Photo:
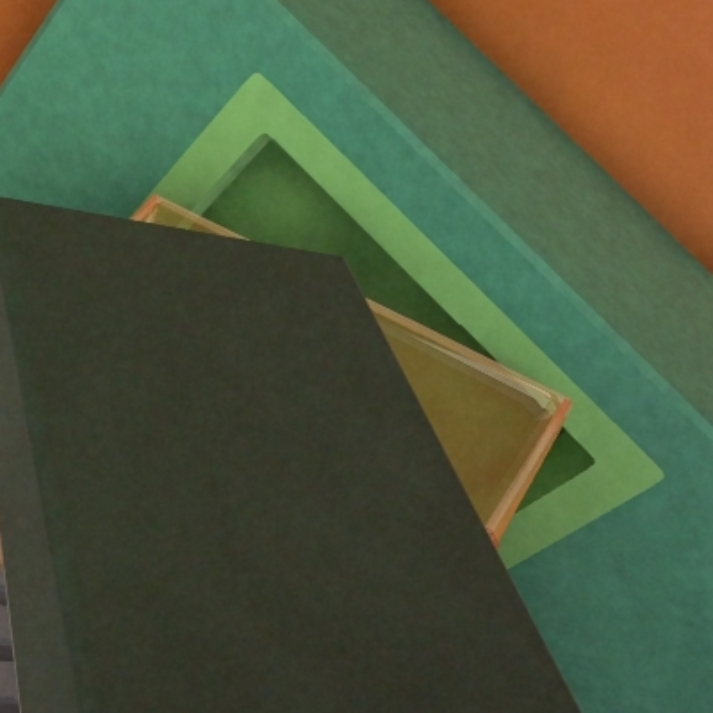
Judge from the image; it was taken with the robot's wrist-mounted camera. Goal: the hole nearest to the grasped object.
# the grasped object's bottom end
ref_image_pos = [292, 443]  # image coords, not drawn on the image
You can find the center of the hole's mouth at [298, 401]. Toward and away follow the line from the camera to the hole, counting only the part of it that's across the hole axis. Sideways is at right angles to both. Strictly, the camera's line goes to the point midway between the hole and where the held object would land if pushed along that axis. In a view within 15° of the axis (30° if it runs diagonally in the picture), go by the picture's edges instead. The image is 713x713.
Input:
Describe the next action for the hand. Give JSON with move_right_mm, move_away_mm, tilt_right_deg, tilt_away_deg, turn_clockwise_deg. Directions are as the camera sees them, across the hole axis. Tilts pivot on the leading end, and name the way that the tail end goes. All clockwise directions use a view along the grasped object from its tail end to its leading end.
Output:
{"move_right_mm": -1.5, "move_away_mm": 0.1, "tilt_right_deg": 0, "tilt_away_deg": 0, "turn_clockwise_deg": 23}
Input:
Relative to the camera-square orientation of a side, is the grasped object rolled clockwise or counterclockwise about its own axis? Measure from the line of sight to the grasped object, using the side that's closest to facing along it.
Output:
Counterclockwise
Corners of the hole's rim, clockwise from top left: [264, 129], [598, 462], [327, 629], [62, 353]
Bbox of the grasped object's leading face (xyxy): [81, 189, 577, 680]
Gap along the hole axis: 4.4 mm
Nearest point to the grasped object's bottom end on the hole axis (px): [275, 430]
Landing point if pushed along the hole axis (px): [314, 413]
